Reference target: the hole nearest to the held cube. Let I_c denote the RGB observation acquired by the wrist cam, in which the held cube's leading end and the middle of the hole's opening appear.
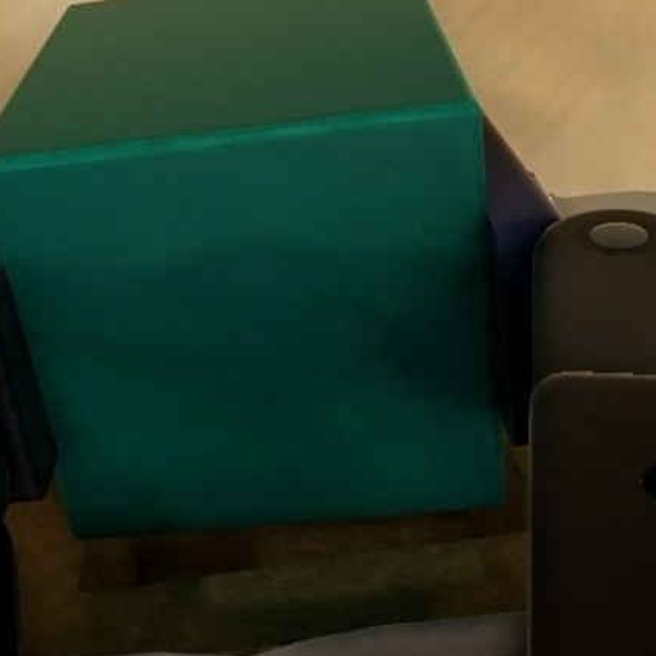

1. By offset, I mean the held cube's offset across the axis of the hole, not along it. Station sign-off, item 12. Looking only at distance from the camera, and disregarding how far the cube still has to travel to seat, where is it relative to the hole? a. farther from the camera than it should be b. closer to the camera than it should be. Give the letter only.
a
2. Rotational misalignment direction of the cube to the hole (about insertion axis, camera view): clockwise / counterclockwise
clockwise
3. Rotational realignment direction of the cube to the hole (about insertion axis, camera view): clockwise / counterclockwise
counterclockwise
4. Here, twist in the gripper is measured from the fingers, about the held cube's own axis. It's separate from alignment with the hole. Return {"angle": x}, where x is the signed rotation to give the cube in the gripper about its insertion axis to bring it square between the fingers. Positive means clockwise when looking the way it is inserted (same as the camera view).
{"angle": -2.5}
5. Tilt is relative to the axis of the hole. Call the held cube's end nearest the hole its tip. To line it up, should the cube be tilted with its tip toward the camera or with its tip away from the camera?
Tilt it 5.9° with its tip toward the camera.
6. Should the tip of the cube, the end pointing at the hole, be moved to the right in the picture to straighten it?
No
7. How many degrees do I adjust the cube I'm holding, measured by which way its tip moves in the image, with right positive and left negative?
-1.6°
